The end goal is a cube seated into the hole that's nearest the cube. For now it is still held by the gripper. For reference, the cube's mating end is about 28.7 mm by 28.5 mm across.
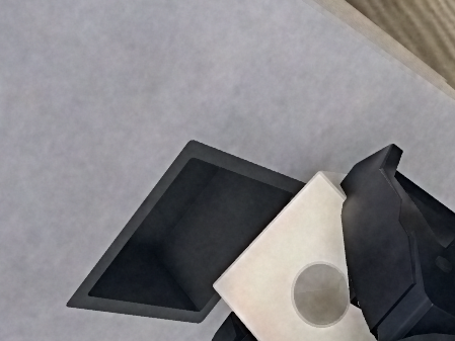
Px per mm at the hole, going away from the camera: 3.1
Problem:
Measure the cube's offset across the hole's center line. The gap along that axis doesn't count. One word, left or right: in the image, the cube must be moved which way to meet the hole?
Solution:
left
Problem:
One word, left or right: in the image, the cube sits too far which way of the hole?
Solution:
right
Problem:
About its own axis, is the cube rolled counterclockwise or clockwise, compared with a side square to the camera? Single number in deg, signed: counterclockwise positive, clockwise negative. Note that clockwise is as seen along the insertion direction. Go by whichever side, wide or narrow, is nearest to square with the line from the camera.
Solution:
20
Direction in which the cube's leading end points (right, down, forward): [-0.64, -0.71, 0.29]
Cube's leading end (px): (300, 227)
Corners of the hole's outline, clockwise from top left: (191, 156), (294, 193), (200, 312), (86, 295)
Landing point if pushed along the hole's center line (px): (264, 188)
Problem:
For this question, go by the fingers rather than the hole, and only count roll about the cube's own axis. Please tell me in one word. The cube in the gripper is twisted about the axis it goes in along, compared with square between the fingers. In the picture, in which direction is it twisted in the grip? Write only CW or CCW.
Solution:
CW
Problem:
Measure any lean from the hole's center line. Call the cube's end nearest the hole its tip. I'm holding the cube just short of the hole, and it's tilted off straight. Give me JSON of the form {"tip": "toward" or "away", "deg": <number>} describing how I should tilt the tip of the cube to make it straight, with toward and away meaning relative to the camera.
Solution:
{"tip": "away", "deg": 12}
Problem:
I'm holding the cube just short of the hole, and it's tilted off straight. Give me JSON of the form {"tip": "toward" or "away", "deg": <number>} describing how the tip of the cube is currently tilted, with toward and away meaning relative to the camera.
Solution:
{"tip": "toward", "deg": 12}
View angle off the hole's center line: 56°
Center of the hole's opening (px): (196, 241)
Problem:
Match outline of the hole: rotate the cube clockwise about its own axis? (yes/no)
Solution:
Yes
